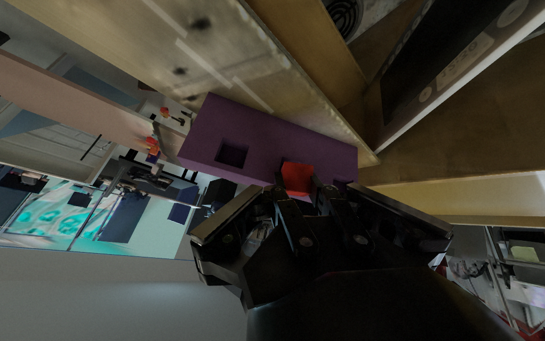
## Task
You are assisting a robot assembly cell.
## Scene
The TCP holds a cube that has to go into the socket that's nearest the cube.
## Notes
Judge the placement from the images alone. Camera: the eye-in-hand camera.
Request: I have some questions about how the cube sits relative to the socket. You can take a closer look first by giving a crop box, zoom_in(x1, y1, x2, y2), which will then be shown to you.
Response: zoom_in(240, 110, 350, 220)
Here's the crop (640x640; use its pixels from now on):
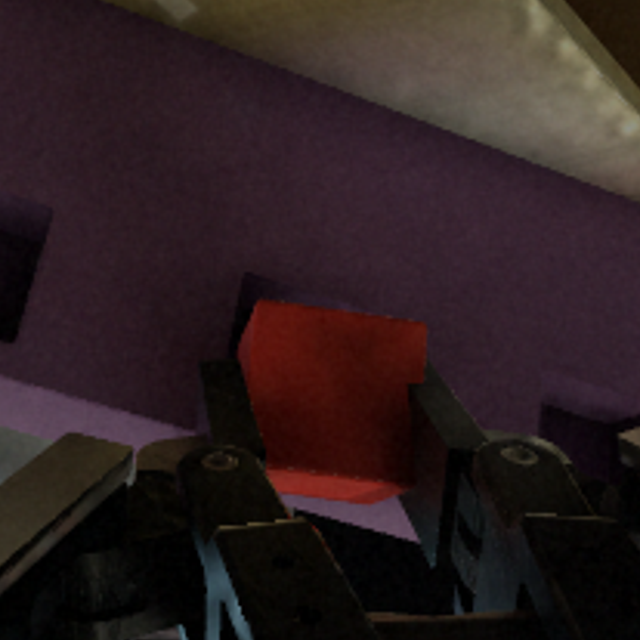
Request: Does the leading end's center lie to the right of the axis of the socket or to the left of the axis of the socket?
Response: left
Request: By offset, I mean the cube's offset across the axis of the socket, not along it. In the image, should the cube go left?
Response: No
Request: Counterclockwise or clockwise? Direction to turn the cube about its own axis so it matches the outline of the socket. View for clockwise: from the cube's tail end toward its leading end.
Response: clockwise
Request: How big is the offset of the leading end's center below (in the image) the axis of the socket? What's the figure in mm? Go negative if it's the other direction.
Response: 16
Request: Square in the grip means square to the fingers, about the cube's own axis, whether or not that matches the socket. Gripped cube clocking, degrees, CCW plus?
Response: -9°
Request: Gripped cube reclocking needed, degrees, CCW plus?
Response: +9°
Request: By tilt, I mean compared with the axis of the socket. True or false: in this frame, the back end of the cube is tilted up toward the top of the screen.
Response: False
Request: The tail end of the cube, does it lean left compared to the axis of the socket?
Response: yes
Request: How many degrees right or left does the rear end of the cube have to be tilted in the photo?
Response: 13° right.
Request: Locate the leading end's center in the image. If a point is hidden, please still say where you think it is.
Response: (304, 422)
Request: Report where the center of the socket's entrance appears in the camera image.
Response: (301, 357)
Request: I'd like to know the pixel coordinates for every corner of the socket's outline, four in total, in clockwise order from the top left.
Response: (243, 270), (378, 314), (360, 447), (216, 404)
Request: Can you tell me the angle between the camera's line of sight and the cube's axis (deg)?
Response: 15
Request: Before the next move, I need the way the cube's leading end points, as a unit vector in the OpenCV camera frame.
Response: [-0.06, 0.26, 0.96]
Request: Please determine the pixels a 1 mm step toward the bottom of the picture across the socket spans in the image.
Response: 4.5
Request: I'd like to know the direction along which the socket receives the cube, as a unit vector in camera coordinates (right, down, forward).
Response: [-0.28, 0.33, 0.90]
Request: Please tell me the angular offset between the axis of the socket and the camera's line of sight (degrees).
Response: 30
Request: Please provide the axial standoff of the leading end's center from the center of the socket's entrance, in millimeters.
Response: 7
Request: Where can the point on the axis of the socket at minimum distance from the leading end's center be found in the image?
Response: (313, 347)
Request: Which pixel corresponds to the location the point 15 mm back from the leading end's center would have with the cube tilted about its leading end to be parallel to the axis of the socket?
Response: (336, 401)
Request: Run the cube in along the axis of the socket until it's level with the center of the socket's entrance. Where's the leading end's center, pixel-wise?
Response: (291, 431)
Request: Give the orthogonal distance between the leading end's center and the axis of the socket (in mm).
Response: 16
